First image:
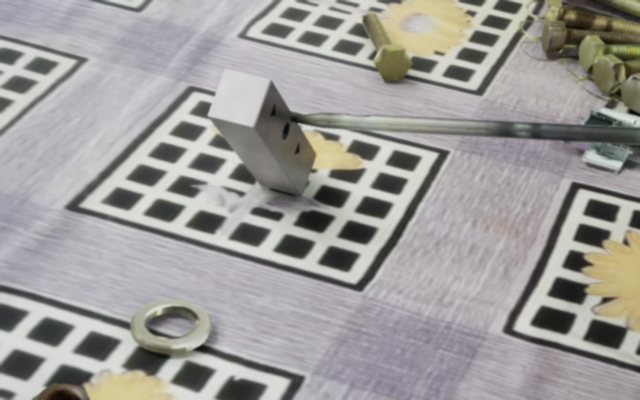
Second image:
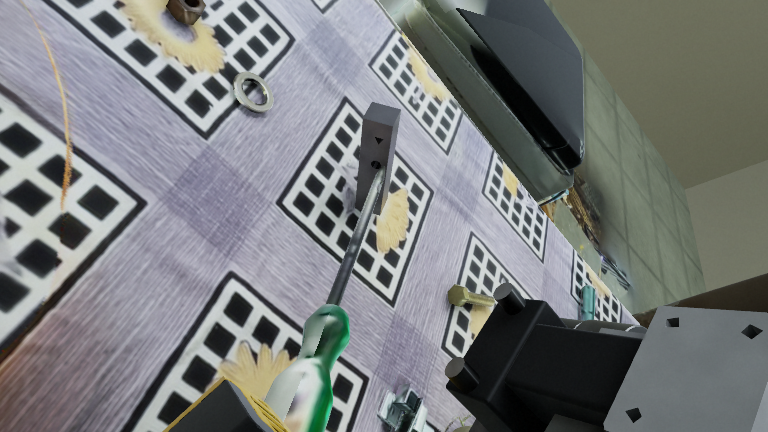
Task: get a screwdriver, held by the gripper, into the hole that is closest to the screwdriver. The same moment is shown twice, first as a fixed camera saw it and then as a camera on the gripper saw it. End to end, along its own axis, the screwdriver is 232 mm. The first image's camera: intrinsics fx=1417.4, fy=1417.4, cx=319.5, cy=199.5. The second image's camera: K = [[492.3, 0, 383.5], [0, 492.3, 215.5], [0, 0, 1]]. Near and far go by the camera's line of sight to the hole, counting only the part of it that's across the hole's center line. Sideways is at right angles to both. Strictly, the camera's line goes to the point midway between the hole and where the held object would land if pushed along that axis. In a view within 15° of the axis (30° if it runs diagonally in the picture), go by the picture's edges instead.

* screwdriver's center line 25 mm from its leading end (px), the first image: (346, 121)
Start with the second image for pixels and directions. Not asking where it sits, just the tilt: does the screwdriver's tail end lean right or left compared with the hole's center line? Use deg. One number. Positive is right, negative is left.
+1
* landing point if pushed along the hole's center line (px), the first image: (290, 118)
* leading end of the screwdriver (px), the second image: (383, 167)
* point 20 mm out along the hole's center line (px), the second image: (366, 183)
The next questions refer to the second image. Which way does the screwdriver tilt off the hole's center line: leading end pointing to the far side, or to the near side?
far side
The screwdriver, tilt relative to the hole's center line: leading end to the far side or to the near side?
far side
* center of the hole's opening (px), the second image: (376, 164)
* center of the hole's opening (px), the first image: (286, 131)
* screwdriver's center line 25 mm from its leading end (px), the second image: (376, 184)
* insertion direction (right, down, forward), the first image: [-0.93, -0.24, 0.29]
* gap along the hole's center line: 0.1 cm
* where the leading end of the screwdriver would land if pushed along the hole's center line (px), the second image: (383, 166)
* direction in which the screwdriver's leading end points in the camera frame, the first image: [-0.87, -0.08, 0.49]
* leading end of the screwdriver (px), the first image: (291, 118)
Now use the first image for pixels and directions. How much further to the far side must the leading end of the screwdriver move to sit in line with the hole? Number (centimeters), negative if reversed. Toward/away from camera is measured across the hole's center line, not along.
-0.1
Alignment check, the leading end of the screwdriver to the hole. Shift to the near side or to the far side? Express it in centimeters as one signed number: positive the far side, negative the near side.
-0.1
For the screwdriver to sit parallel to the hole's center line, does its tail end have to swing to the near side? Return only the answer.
no
